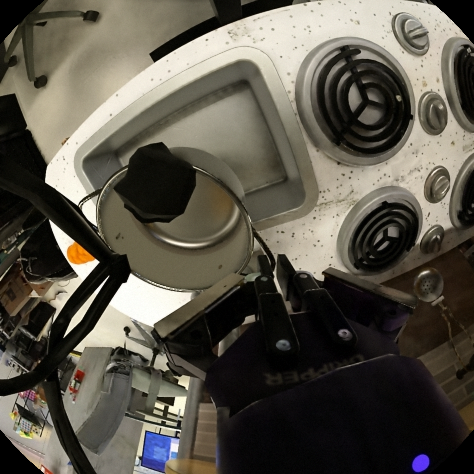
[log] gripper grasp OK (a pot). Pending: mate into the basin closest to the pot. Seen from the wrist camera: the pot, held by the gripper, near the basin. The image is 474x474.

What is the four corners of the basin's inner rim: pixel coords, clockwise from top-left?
(77, 163), (253, 55), (309, 204), (143, 260)
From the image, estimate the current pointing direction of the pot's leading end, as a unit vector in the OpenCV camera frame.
[0.04, -0.63, 0.78]
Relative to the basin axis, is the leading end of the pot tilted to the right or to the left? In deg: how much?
left, 1°
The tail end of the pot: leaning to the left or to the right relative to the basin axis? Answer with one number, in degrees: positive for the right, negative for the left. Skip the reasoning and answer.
1
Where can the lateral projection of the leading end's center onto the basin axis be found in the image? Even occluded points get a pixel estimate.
(175, 181)
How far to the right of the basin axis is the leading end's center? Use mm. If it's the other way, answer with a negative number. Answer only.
8.8
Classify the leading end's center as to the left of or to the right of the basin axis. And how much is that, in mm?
right, 8.8 mm
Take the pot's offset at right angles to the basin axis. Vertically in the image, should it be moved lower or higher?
Higher
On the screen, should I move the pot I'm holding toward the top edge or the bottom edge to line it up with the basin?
top
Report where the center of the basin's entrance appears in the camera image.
(180, 176)
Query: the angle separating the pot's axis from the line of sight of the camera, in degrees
33°
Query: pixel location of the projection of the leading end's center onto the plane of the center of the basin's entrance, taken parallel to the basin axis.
(190, 195)
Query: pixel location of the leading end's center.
(186, 202)
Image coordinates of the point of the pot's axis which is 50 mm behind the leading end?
(172, 233)
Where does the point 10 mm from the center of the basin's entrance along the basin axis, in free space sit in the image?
(177, 179)
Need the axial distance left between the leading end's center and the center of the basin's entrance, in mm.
15.9 mm
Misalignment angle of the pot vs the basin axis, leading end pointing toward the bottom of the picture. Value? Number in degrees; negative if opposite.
-5
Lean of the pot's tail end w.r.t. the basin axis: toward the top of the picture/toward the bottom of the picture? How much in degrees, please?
down, 5°
